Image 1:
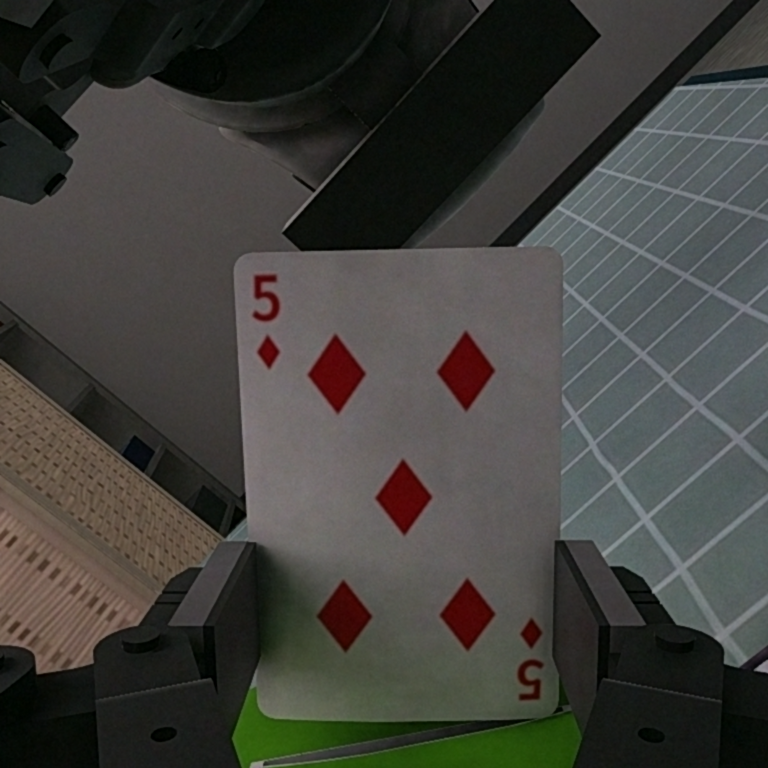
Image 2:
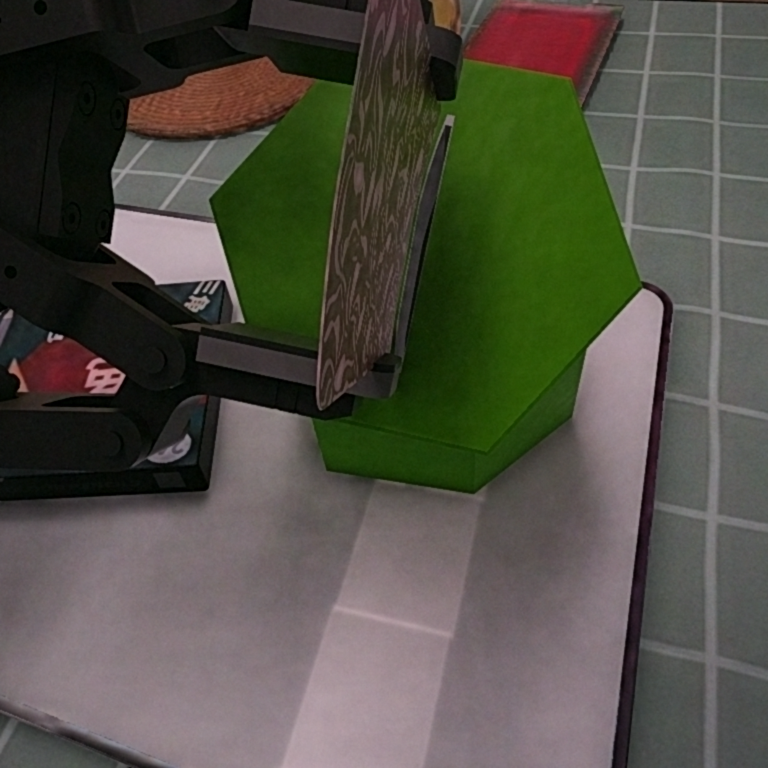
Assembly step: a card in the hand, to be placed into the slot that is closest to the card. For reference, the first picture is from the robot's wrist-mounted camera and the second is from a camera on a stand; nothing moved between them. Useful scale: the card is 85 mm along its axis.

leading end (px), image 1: x=407, y=719
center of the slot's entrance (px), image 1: x=411, y=739
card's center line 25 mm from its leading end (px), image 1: x=404, y=591
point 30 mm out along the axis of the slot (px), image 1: x=378, y=590
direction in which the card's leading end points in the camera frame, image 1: [0.02, 0.99, 0.17]
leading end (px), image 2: x=411, y=234
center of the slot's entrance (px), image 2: x=419, y=241
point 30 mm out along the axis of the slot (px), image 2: x=415, y=200
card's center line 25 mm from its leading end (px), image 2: x=401, y=222
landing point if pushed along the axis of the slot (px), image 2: x=412, y=241
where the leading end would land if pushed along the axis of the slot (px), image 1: x=412, y=744
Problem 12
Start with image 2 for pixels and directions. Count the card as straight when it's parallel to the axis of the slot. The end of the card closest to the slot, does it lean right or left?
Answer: It leans right.
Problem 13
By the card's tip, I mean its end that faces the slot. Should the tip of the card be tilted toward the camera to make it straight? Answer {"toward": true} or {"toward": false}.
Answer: {"toward": true}
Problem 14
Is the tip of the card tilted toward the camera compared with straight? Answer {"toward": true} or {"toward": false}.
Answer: {"toward": false}
